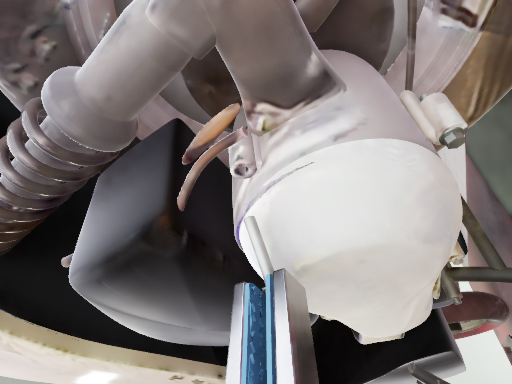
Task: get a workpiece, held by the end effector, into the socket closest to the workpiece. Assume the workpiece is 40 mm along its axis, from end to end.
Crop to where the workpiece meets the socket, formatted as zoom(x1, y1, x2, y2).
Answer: zoom(180, 150, 350, 320)
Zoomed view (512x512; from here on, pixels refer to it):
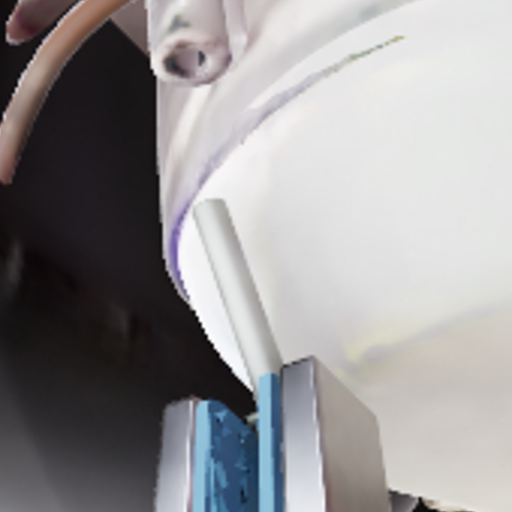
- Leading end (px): (206, 202)
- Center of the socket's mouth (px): (191, 63)
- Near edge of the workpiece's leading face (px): (207, 197)
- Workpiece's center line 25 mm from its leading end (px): (258, 349)
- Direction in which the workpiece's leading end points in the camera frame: [-0.33, -0.89, 0.33]
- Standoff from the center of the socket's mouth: 30 mm
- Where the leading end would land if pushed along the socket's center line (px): (195, 65)
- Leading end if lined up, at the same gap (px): (203, 201)
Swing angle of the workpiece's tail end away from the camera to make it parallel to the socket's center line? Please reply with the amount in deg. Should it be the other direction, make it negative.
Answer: -16.6
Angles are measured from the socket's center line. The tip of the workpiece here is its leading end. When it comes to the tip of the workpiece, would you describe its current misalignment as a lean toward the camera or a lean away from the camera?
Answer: Toward
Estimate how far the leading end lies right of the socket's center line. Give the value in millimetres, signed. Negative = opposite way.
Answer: 1
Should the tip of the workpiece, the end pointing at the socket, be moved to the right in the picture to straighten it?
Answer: Yes
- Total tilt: 21.6°
